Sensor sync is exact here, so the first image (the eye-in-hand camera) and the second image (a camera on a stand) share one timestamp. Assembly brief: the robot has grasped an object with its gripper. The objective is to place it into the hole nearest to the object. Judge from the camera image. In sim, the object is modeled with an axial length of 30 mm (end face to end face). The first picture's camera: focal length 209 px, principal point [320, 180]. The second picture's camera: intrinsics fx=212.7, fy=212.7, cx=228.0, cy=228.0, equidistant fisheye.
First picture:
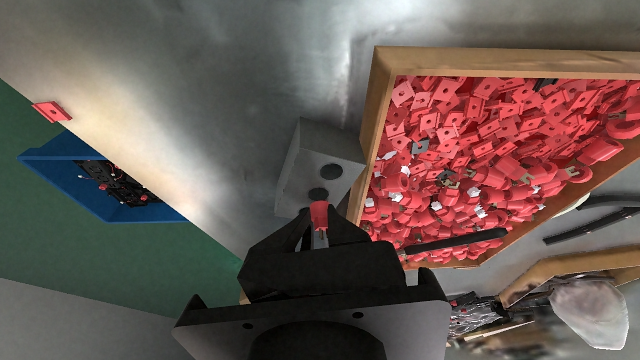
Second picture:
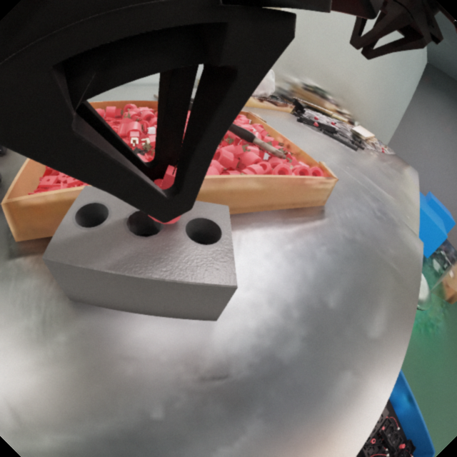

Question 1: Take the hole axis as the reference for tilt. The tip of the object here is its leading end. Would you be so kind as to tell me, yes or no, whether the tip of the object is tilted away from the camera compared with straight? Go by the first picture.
No
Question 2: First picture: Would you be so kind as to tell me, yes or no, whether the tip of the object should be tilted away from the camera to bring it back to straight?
Yes
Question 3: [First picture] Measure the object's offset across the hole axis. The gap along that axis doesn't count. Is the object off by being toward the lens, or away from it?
Away from the lens, 8.0 mm.
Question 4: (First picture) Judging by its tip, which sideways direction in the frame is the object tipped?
Left
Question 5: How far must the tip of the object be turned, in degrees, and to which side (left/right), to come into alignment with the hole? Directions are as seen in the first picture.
2 degrees, right
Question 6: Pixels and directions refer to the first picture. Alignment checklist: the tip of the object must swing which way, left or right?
right
